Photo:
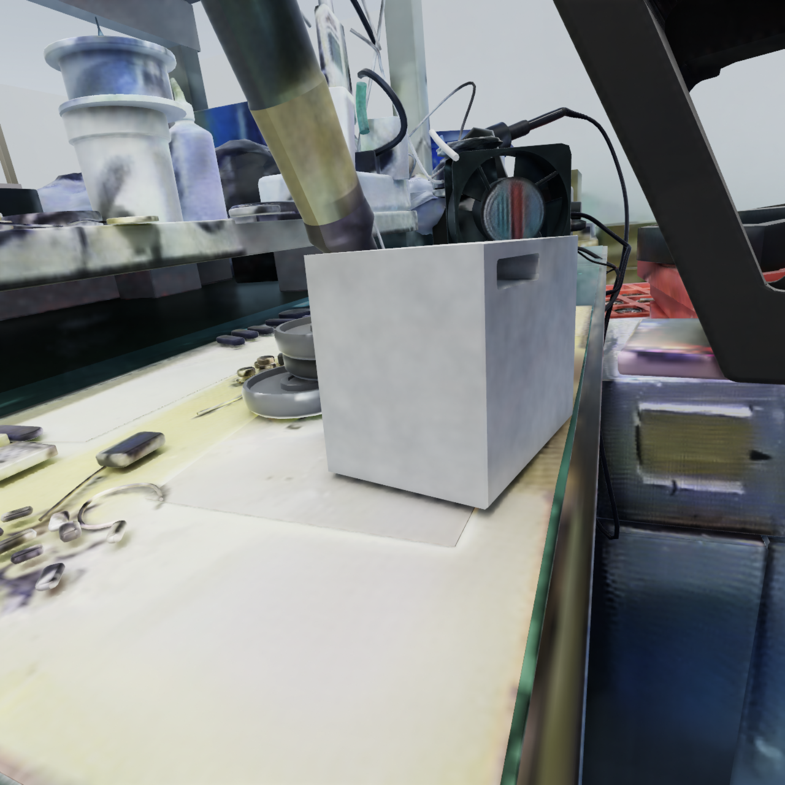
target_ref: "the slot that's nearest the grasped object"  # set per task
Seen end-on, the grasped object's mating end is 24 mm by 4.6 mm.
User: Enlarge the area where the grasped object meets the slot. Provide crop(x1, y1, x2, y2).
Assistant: crop(425, 130, 785, 490)
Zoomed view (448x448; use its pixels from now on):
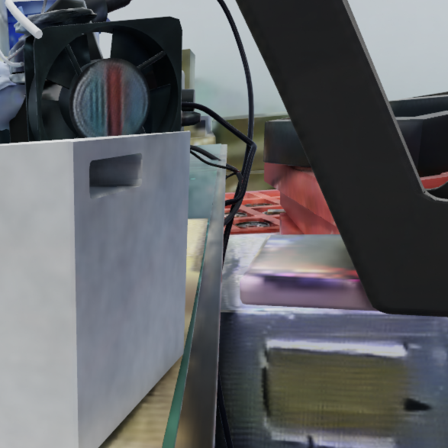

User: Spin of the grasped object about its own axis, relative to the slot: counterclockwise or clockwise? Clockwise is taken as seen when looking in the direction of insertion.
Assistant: counterclockwise

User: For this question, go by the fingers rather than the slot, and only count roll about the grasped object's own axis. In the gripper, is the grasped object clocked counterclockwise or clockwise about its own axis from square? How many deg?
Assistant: counterclockwise, 11°

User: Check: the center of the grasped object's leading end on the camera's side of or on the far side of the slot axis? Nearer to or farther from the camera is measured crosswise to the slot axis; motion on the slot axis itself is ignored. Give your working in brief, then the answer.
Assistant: Leading end at (253, 267), slot at (118, 174)
Gap along the axis ≈ 21.3 mm
Pushed straight in, it lands at (127, 261)
Its miss has a component of 13.7 px away from the camera
Scale that way ≈ 1.94 px/mm
Offset = 13.7 / 1.94 = 7.1 mm
Answer: far side

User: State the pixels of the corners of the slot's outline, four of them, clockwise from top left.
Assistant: (89, 161), (142, 152), (142, 185), (89, 200)

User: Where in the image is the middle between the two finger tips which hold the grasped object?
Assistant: (428, 297)

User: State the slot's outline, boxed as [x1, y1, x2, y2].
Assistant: [89, 152, 142, 200]

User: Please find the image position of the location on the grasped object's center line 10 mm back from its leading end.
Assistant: (322, 268)

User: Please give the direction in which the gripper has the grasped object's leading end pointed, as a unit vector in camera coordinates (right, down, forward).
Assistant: [-0.83, -0.07, 0.56]

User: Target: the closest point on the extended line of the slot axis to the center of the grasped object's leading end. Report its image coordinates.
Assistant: (253, 169)

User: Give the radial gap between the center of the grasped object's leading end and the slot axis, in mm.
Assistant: 16.8 mm
